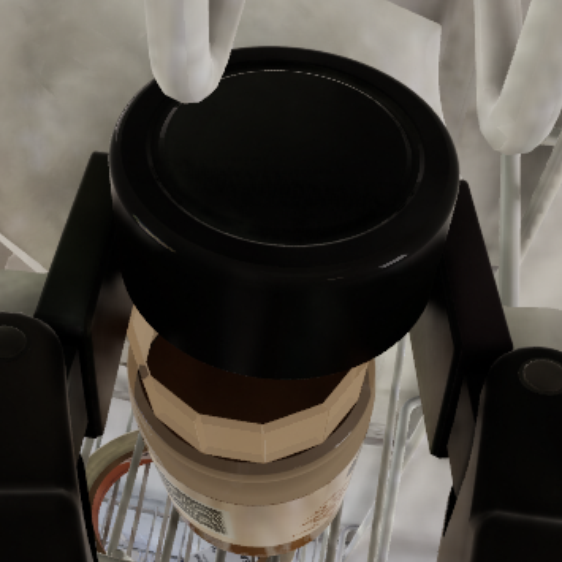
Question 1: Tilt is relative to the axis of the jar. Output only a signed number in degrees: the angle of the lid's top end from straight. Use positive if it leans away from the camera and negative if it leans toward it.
10

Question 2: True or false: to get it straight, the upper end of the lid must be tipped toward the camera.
True

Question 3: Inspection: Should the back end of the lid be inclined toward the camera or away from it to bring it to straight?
The back end should be inclined 10° toward the camera.

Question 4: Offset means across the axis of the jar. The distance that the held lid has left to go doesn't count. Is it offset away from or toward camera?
Away

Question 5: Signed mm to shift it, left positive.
3.8 mm

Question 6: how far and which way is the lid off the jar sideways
3.8 mm right

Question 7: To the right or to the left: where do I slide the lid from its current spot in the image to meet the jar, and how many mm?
To the left, 3.8 mm
